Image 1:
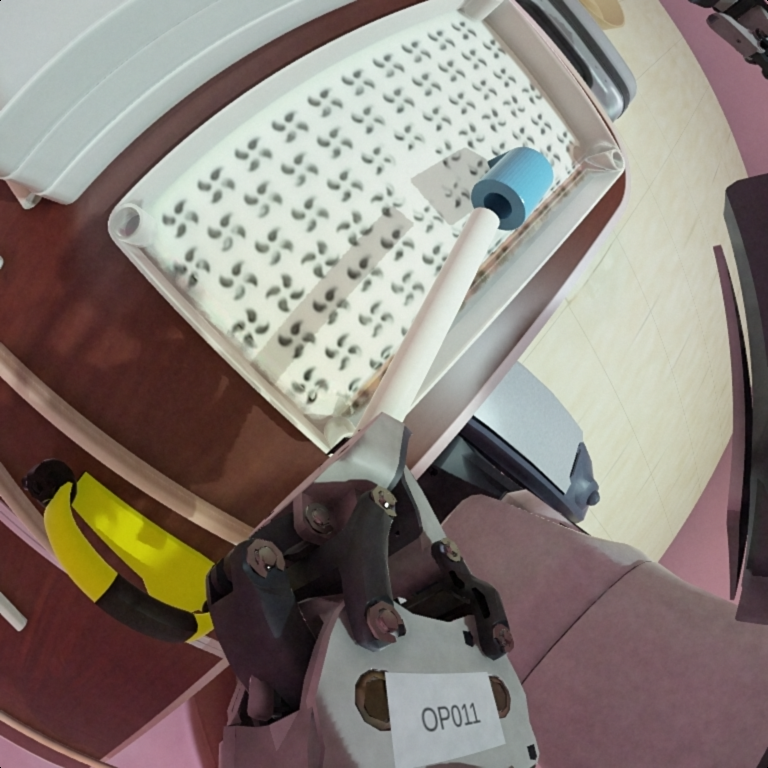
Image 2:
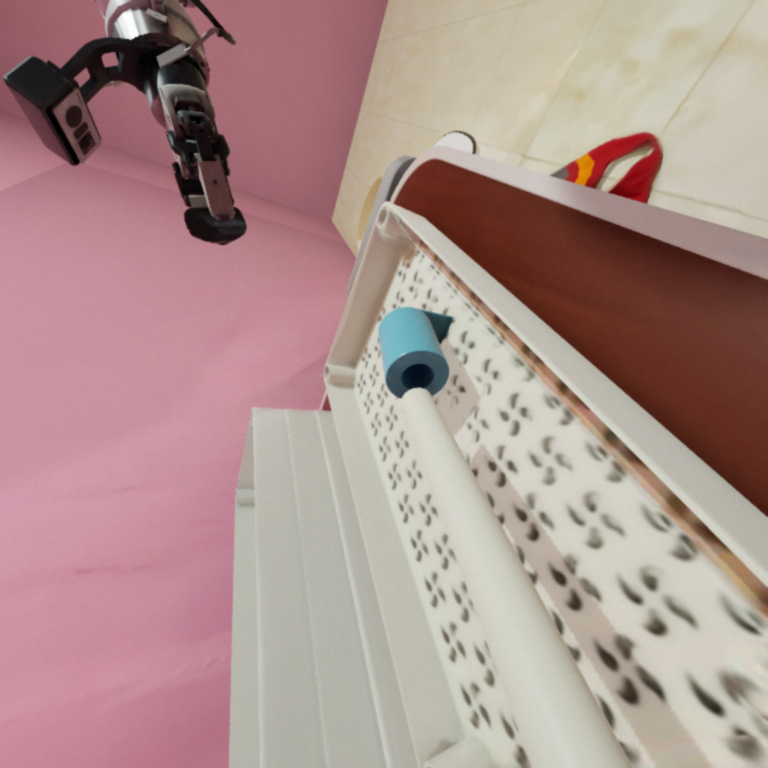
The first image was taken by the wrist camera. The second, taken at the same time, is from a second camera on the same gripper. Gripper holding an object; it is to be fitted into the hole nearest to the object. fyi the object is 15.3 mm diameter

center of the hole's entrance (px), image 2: (417, 377)
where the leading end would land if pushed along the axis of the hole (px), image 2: (410, 378)
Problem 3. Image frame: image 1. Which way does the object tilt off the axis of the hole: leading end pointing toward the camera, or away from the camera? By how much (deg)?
3° toward
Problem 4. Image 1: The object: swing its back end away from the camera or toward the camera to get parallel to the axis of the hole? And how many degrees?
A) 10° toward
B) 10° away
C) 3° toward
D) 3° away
C
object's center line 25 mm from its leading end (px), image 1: (467, 252)
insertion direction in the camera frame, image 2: [-0.09, -0.64, 0.77]
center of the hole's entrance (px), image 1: (497, 206)
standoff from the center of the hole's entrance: 17.9 mm
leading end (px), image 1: (485, 218)
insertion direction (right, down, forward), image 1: [0.59, -0.76, 0.27]
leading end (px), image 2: (416, 401)
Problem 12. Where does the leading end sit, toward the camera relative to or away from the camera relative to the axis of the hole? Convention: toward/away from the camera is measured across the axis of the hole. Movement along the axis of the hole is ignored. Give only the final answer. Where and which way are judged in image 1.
toward
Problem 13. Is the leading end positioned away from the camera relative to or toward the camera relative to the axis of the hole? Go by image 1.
toward
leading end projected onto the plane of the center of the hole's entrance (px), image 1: (499, 201)
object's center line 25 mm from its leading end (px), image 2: (430, 434)
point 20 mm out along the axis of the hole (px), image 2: (424, 403)
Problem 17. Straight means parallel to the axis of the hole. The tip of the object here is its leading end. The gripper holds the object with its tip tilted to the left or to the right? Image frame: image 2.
The tip is tilted to the left.
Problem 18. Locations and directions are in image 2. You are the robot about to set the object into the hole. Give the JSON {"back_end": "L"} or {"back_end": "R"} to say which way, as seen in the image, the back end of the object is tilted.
{"back_end": "R"}
